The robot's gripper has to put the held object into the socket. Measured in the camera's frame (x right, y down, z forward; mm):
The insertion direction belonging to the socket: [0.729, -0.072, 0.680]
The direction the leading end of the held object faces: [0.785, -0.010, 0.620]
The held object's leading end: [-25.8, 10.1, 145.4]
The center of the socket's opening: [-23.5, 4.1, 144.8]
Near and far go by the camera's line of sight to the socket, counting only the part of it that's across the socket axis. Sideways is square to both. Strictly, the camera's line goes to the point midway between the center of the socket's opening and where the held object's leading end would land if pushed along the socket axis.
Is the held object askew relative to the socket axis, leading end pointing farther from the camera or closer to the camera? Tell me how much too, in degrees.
4° closer

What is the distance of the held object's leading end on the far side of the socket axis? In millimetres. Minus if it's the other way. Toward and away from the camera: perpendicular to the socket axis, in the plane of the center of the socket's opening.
2.7

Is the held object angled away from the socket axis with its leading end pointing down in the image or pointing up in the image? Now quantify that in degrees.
4° down

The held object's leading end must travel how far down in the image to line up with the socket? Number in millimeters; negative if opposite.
-5.6
